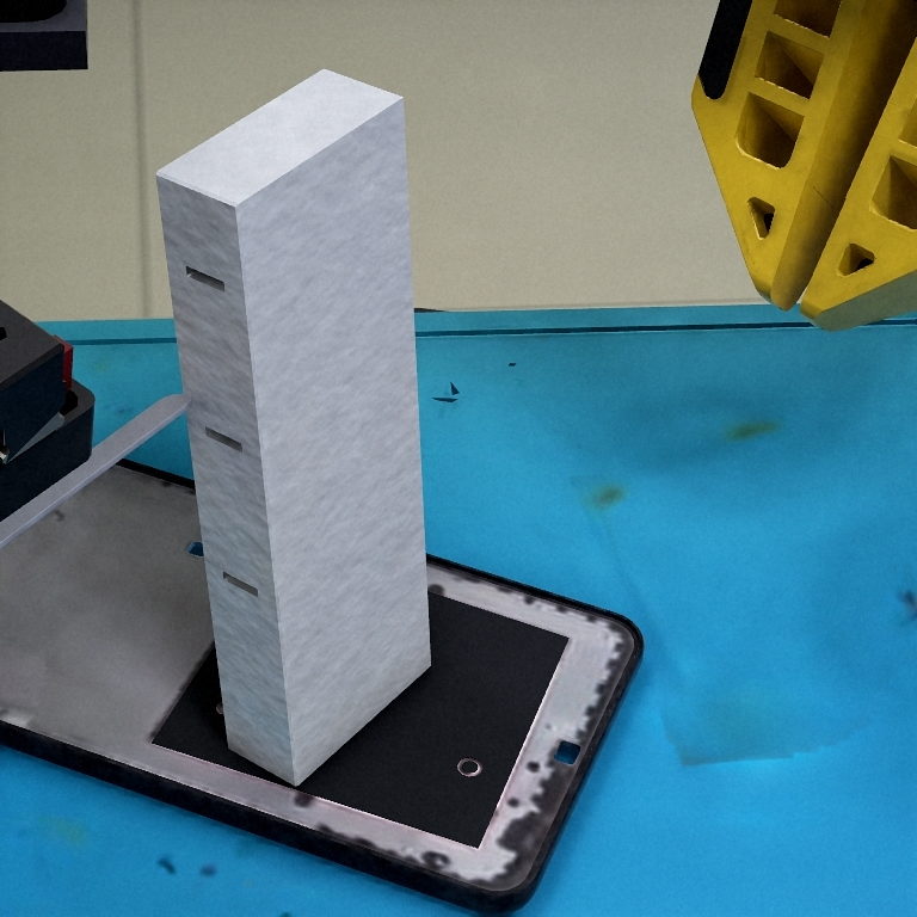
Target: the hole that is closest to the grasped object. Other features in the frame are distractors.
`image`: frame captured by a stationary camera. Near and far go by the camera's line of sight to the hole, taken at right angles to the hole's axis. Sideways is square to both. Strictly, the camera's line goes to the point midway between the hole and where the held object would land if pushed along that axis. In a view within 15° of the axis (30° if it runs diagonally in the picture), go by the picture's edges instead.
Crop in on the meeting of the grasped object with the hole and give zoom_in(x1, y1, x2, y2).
zoom_in(0, 260, 290, 550)
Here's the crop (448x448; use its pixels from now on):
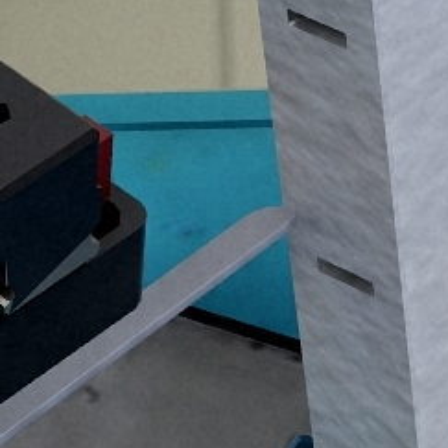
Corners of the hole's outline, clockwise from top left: [316, 256], [373, 283], [374, 297], [318, 270]

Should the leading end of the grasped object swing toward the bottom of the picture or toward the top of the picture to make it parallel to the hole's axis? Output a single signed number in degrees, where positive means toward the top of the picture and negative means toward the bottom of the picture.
-1
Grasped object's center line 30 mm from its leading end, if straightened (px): [76, 358]
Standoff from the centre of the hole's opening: 0.4 mm
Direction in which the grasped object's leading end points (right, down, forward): [0.61, -0.52, 0.61]
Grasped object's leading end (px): [286, 209]

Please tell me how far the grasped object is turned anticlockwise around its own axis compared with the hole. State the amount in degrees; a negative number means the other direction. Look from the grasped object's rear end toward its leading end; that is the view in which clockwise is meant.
+17

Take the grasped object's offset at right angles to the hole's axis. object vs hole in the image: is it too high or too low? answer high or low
high

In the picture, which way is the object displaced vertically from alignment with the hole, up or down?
Up
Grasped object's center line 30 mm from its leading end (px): [78, 362]
